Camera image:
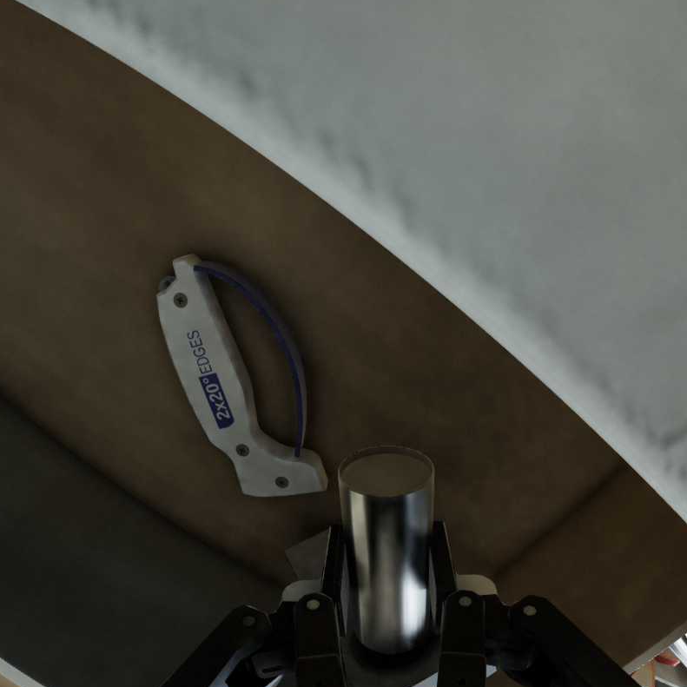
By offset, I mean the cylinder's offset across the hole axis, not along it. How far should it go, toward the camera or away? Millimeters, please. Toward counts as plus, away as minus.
+1.9 mm

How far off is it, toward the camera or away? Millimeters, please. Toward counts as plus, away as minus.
-1.9 mm

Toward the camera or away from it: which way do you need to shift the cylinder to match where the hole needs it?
Toward

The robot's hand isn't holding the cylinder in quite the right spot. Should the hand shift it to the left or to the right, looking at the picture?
It should shift it to the left.

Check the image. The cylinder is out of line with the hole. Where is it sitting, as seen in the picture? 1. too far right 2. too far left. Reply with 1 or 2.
1

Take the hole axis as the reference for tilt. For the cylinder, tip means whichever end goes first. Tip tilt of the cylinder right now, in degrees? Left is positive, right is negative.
+13.6°
